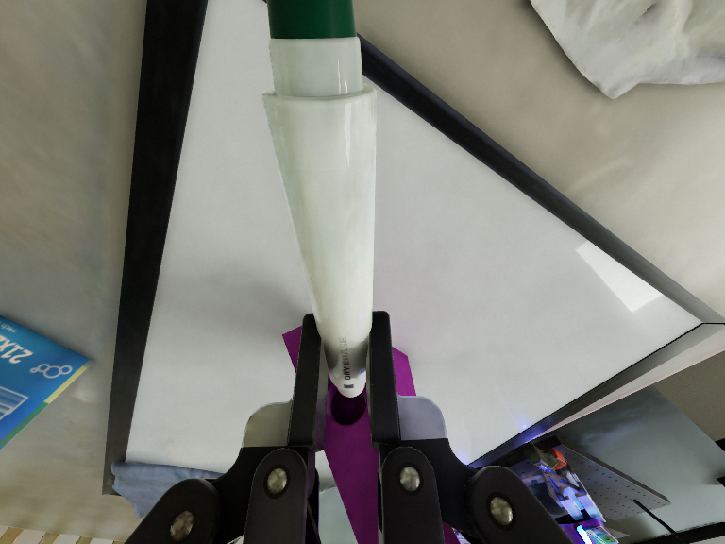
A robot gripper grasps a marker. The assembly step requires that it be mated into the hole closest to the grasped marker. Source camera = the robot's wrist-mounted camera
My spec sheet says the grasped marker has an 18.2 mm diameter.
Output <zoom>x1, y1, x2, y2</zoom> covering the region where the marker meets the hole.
<zoom>250, 260, 440, 450</zoom>
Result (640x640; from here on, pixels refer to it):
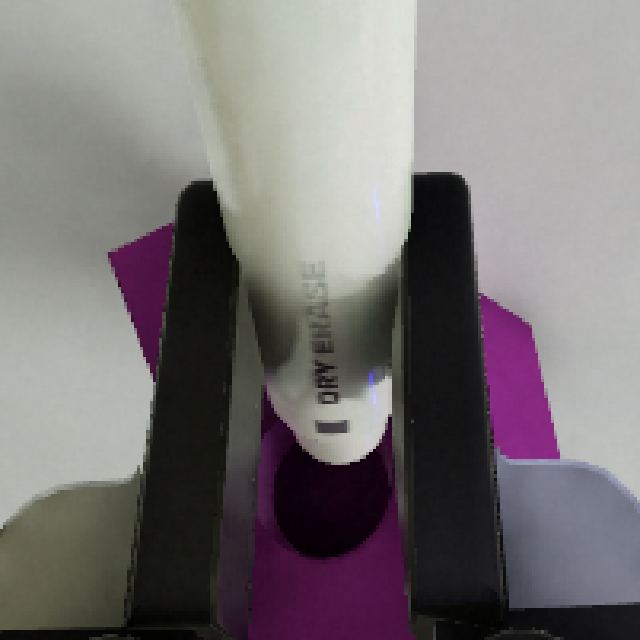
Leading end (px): (340, 416)
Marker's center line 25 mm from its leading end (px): (331, 330)
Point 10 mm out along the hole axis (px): (317, 468)
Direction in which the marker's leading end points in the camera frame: [0.01, 0.71, 0.70]
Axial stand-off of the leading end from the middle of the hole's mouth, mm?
Unclear from nearly end-on: roughly 0 to 9 mm. A side view would help.
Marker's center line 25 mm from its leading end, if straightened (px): (331, 381)
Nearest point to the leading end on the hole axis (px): (321, 475)
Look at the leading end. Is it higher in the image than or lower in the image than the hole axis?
Higher
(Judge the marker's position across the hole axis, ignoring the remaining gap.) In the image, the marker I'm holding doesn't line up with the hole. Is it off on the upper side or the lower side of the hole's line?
upper
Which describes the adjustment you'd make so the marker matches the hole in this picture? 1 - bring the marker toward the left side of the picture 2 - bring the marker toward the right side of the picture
1
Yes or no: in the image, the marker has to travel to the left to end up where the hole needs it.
Yes
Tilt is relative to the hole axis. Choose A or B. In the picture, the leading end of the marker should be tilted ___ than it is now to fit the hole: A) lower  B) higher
B
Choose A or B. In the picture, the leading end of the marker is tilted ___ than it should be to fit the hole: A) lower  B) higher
A
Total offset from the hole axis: 7.7 mm
